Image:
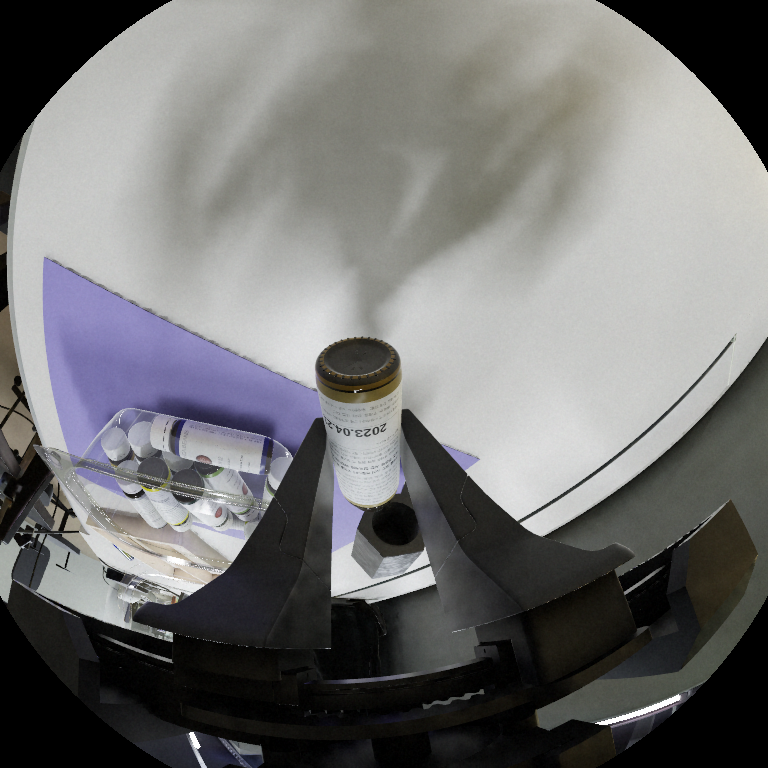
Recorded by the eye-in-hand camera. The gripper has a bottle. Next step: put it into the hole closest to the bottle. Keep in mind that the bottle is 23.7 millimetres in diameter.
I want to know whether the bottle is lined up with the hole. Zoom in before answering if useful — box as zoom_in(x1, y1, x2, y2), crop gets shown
zoom_in(220, 330, 490, 600)
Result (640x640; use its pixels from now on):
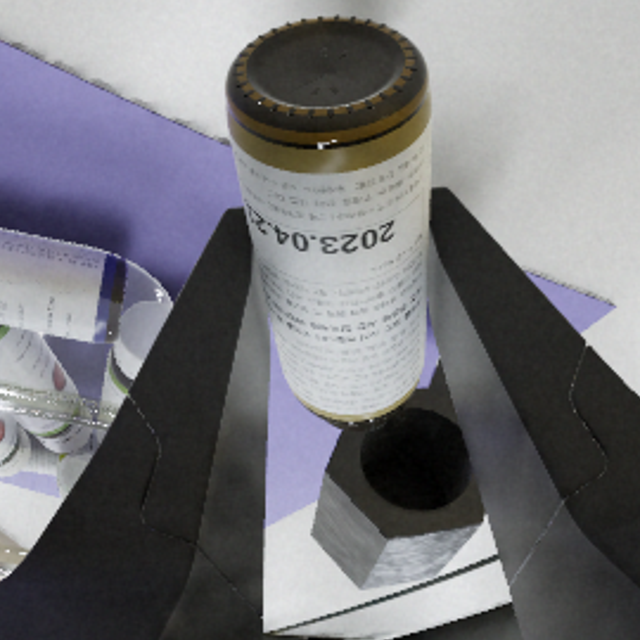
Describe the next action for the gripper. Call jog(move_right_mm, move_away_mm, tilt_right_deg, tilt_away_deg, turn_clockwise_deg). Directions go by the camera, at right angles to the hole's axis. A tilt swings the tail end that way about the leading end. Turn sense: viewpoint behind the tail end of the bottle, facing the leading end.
jog(15.8, 7.2, 10, 1, 0)
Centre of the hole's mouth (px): (417, 457)
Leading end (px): (356, 392)
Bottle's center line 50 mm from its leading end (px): (336, 191)
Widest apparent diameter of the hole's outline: 115 px
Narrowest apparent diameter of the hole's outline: 101 px
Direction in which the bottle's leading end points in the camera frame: [0.02, 0.78, 0.62]
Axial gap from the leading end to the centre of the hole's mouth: 32.5 mm
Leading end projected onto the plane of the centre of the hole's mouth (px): (339, 461)
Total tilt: 10 deg
